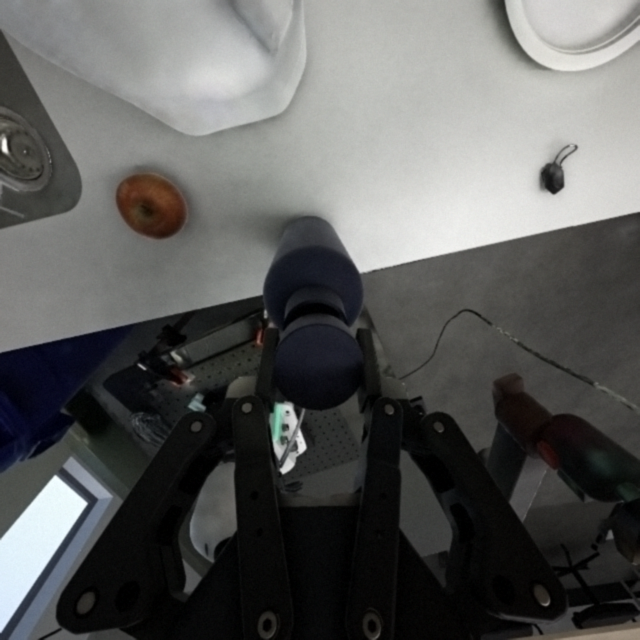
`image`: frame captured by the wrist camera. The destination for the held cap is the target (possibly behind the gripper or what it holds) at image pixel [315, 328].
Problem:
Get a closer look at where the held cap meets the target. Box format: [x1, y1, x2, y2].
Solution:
[230, 260, 410, 440]
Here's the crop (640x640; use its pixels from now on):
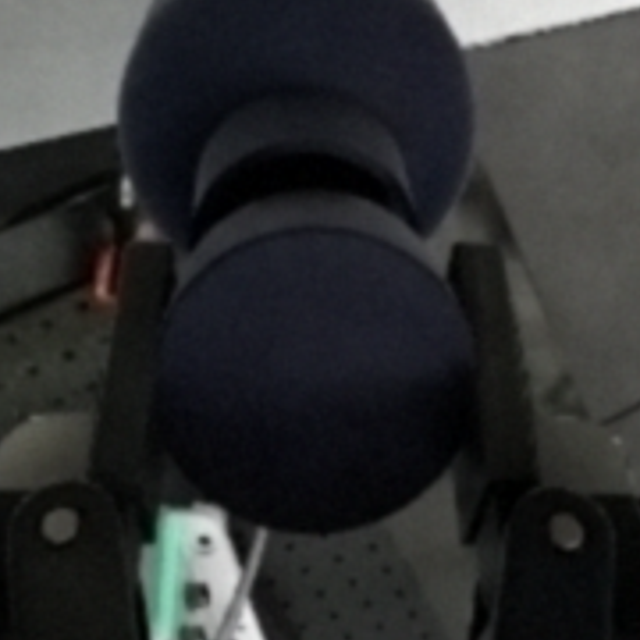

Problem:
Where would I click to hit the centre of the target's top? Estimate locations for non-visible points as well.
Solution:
x=305, y=244

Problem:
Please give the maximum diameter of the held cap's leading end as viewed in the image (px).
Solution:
275 px

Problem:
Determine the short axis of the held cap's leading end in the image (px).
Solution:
259 px

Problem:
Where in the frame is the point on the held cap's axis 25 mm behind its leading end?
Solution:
x=314, y=384

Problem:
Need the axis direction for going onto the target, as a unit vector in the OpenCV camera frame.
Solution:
[-0.05, -0.47, 0.88]

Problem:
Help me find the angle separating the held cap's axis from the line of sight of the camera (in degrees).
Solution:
19°

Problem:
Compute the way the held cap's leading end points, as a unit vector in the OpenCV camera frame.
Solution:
[-0.03, -0.21, 0.98]

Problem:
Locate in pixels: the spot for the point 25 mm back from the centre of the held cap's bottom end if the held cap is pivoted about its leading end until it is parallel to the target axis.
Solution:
x=318, y=429

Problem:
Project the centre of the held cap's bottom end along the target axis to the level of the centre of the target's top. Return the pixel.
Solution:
x=308, y=289

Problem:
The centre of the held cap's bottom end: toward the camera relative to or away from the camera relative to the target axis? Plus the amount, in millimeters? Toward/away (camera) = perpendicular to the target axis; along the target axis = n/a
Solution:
away, 9 mm

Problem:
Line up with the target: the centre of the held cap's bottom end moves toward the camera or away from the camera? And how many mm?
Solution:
toward, 9 mm

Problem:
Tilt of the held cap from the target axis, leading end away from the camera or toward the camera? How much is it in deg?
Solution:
away, 16°

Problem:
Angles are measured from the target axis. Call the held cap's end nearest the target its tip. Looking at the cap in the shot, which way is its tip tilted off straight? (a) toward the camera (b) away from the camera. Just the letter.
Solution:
b

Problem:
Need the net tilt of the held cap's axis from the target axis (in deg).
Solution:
16°
